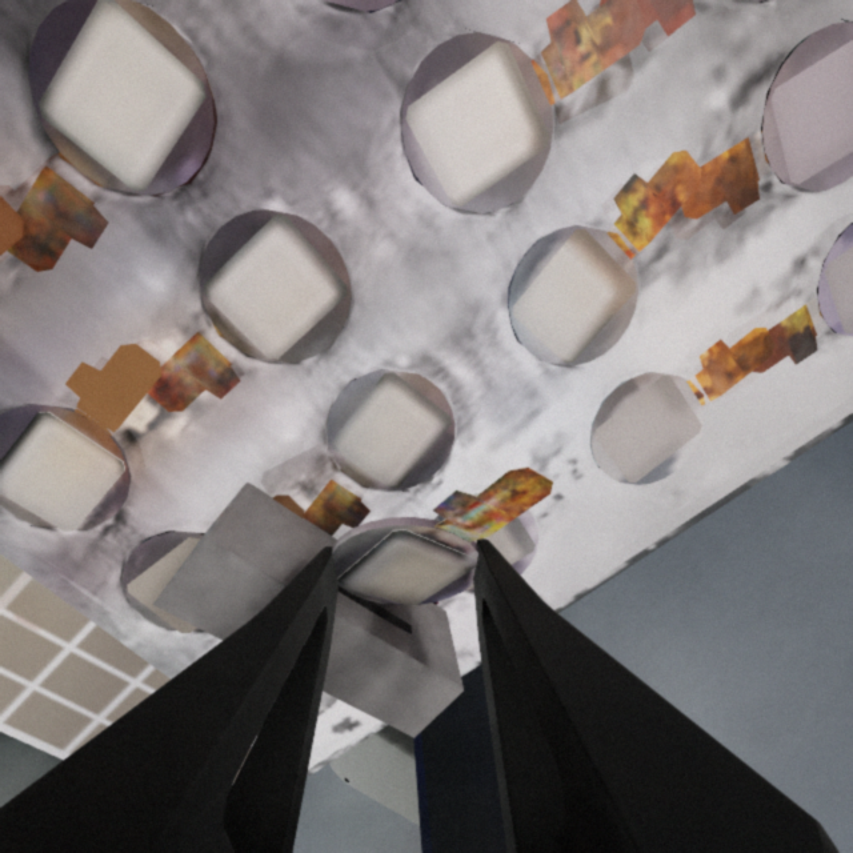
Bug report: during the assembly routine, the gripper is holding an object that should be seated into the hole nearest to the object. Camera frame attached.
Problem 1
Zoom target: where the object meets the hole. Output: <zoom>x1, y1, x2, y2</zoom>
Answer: <zoom>260, 330, 650, 720</zoom>
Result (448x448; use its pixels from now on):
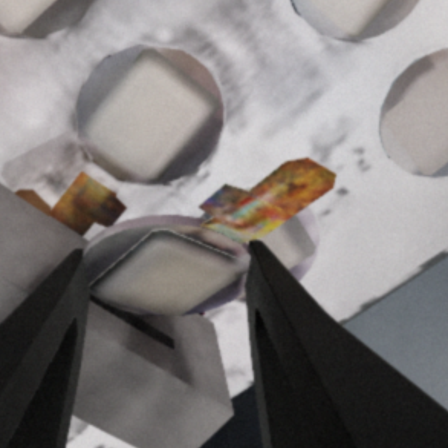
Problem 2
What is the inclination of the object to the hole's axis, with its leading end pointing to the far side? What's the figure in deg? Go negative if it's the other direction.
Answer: 24
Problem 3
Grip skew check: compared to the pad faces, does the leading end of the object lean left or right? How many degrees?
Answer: left, 34 deg
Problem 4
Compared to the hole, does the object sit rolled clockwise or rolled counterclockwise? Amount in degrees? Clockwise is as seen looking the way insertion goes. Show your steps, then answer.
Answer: Across its leading end, its midline runs from (99, 298) to (147, 313)
Matched to the hole, that would run from (100, 293) to (147, 317)
So it's rolled about 11° counterclockwise
Answer: counterclockwise, 11 deg
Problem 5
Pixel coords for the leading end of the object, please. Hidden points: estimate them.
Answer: (124, 306)
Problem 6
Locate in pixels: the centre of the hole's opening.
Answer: (119, 312)
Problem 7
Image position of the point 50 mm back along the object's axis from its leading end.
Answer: (245, 214)
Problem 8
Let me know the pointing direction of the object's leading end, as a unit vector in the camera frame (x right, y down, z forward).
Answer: [-0.58, 0.60, 0.55]
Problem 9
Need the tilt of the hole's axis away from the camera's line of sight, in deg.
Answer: 58 deg
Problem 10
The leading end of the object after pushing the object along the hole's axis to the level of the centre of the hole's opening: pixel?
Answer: (118, 311)
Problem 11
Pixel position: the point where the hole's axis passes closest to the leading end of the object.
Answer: (124, 306)
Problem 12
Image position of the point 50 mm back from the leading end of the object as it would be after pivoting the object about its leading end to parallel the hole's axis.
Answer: (252, 169)
